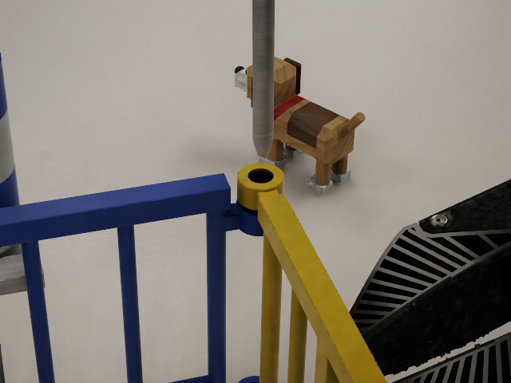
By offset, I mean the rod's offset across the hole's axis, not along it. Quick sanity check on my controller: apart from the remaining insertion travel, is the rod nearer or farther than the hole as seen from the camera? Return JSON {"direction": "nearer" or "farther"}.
{"direction": "nearer"}
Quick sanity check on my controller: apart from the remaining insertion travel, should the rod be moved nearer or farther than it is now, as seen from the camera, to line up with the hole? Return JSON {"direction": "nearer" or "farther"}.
{"direction": "farther"}
